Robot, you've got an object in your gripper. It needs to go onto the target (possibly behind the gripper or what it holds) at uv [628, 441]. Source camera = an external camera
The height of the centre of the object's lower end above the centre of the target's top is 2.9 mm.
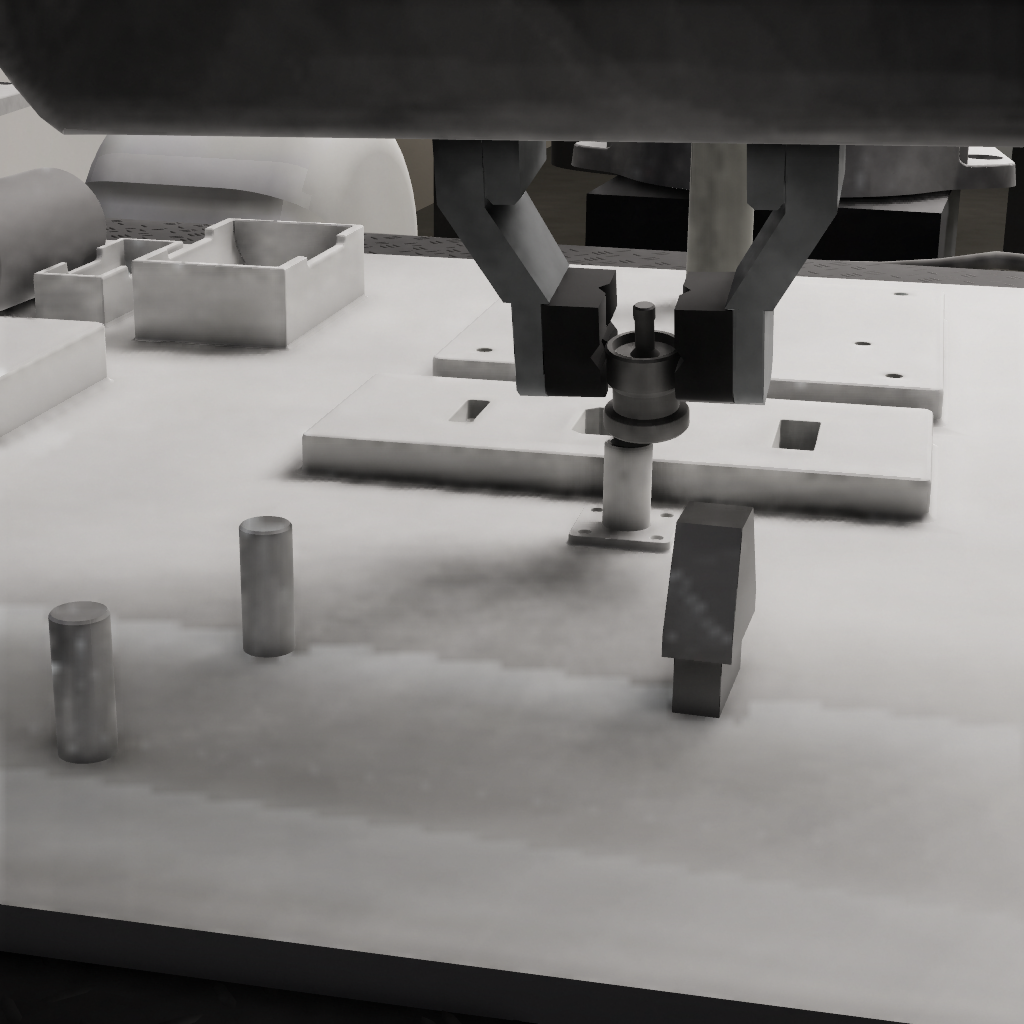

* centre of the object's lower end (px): [646, 425]
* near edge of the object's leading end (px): [646, 444]
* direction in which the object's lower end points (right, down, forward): [0.05, 0.88, 0.48]
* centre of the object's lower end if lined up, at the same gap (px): [629, 425]
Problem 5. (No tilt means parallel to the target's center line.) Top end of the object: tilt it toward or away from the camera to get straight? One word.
away
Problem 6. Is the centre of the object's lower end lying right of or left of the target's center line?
right
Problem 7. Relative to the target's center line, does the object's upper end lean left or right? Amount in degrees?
left, 3°
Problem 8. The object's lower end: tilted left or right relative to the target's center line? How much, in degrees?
right, 3°
